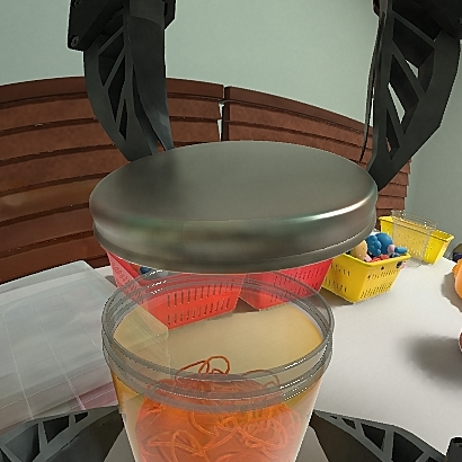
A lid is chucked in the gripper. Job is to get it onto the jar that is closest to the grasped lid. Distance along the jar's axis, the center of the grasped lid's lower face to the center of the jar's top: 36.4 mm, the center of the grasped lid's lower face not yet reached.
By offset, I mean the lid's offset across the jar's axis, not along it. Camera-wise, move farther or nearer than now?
Farther
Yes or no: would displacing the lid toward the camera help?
No
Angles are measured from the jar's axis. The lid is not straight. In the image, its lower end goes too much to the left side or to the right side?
right
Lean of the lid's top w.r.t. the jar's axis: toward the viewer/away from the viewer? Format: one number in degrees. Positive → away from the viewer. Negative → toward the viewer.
-13.3
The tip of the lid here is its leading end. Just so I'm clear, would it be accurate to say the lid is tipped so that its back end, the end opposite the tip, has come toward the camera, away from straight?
Yes
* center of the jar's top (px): (218, 300)
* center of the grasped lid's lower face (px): (233, 196)
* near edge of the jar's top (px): (213, 378)
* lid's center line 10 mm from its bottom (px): (231, 164)
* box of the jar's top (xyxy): [102, 261, 334, 376]
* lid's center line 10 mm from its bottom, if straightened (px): (234, 163)
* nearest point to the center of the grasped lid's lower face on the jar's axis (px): (221, 195)
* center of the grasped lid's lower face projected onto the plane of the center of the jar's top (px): (229, 303)
